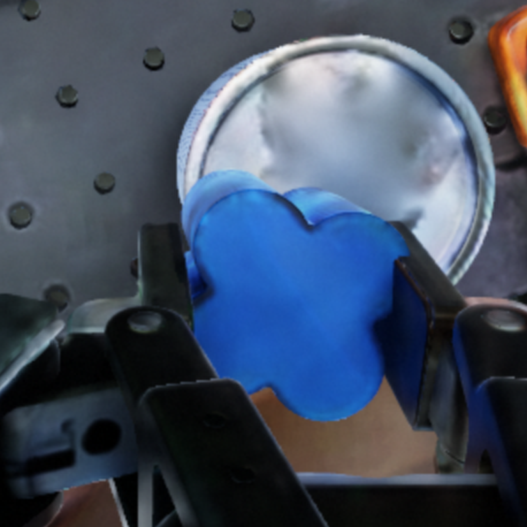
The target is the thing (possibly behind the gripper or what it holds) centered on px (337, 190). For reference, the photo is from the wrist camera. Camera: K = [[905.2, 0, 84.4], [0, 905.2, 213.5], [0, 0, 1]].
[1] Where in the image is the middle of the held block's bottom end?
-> [258, 262]
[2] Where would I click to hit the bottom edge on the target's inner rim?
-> [331, 323]
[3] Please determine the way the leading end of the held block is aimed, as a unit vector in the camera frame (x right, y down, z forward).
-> [0.05, -0.14, 0.99]
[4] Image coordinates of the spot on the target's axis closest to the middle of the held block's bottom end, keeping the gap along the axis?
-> [338, 191]
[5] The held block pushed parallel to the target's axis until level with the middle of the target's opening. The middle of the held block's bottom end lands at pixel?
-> [257, 261]
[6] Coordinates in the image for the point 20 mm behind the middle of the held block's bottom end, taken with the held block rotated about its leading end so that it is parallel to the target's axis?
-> [271, 283]
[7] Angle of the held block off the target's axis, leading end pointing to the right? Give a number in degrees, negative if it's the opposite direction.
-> 0
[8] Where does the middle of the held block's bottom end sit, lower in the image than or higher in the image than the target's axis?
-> Lower
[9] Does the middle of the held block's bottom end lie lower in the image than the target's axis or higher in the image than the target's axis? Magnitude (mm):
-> Lower, 15.4 mm
